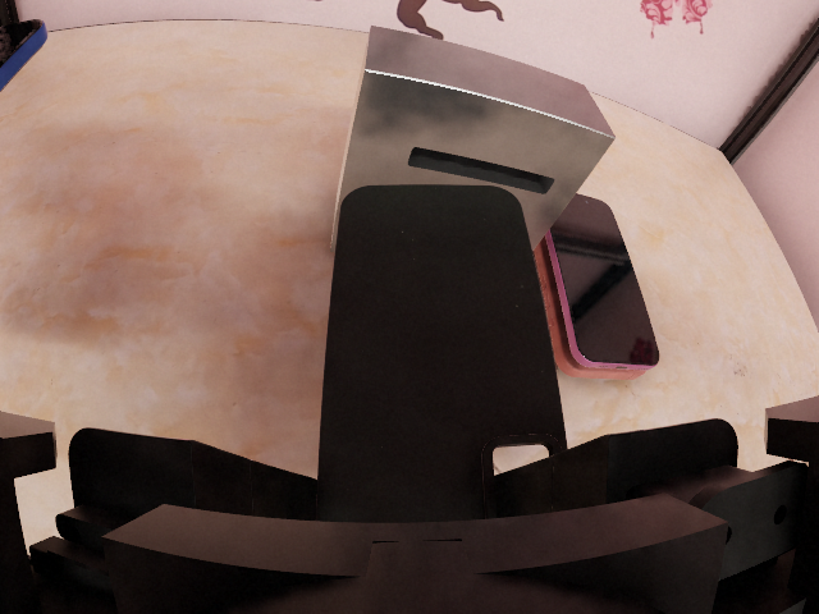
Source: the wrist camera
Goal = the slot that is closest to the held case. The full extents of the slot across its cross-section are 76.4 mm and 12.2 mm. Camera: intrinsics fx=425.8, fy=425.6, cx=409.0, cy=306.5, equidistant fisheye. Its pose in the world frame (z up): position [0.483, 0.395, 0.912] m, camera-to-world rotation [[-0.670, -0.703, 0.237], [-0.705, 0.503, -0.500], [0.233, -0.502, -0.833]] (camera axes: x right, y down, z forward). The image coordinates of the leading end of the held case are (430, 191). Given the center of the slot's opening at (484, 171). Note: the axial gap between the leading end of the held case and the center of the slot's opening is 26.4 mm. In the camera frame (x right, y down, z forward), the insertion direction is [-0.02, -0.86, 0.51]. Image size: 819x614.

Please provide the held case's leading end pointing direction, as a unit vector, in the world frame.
[0.73, -0.68, 0.00]

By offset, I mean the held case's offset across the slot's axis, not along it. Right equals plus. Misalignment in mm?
-26 mm

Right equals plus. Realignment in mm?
26 mm
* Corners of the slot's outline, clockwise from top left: (413, 146), (556, 179), (545, 194), (406, 165)
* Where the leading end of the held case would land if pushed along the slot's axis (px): (427, 153)

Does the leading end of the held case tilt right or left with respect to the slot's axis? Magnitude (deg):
0°

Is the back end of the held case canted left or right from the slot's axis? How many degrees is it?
0°

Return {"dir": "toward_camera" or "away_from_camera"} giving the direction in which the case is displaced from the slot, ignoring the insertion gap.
{"dir": "toward_camera"}

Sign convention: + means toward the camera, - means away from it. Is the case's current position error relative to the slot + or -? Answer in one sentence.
The error is +.
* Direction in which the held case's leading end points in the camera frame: [-0.01, -0.86, 0.51]

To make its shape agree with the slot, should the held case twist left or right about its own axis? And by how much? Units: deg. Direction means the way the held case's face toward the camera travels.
14° right

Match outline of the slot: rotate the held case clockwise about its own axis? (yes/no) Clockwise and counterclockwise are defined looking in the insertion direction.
Yes

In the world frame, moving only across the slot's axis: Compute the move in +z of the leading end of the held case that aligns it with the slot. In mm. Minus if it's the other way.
-4

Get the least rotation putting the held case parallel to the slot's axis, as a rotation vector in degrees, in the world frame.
[0, 0, 1]

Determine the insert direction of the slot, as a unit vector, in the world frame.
[0.74, -0.67, 0.00]

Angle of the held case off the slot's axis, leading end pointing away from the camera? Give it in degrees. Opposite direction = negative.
0
